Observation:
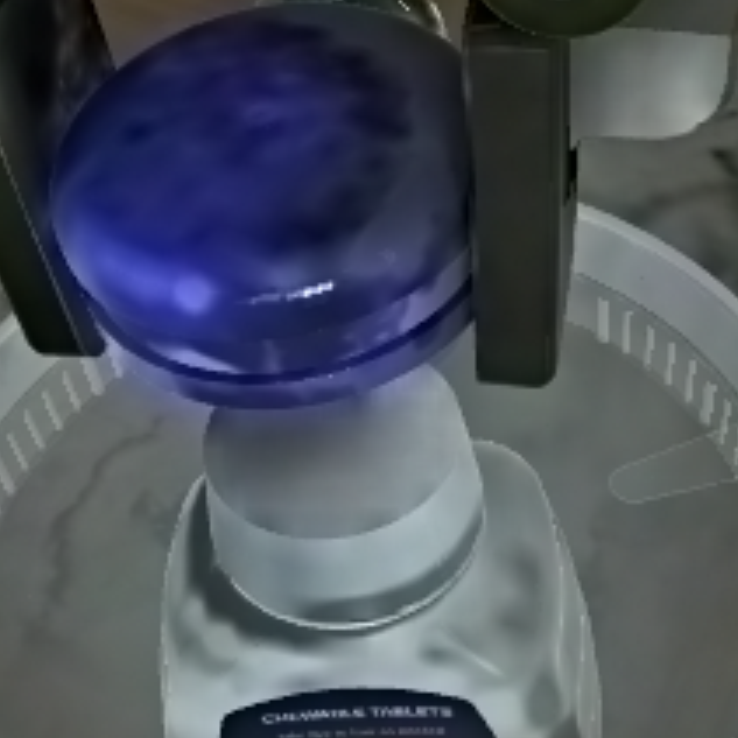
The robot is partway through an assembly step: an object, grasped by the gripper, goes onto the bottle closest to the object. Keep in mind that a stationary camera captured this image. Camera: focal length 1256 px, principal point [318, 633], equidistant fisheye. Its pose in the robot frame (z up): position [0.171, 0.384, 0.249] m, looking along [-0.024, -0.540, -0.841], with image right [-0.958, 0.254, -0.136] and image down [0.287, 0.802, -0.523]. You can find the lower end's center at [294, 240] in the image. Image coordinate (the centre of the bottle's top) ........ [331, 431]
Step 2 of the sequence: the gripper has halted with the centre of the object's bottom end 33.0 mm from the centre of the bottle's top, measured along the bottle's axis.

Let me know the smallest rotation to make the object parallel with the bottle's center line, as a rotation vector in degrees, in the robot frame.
[5, -3, 0]
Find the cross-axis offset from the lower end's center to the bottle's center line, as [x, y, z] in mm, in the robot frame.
[-0.5, -4.6, 0.0]
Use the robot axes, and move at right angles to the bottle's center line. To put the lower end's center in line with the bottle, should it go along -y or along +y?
-y
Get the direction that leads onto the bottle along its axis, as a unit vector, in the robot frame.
[0.00, 0.00, -1.00]
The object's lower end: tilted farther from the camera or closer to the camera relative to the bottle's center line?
Farther
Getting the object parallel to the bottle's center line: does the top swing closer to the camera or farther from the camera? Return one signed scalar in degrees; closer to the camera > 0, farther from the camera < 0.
-5
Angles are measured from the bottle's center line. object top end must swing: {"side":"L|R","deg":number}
{"side":"R","deg":2}
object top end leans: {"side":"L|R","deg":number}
{"side":"L","deg":2}
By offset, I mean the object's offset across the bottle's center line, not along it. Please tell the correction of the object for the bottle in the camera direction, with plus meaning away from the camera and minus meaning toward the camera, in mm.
+4.7 mm
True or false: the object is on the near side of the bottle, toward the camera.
True
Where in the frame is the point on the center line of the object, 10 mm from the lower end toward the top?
[274, 163]
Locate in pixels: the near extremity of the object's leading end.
[327, 405]
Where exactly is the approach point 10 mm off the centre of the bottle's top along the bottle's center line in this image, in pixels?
[319, 372]
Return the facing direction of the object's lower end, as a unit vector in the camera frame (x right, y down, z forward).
[0.16, 0.44, 0.89]
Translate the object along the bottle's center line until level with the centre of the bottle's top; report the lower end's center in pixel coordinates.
[338, 462]
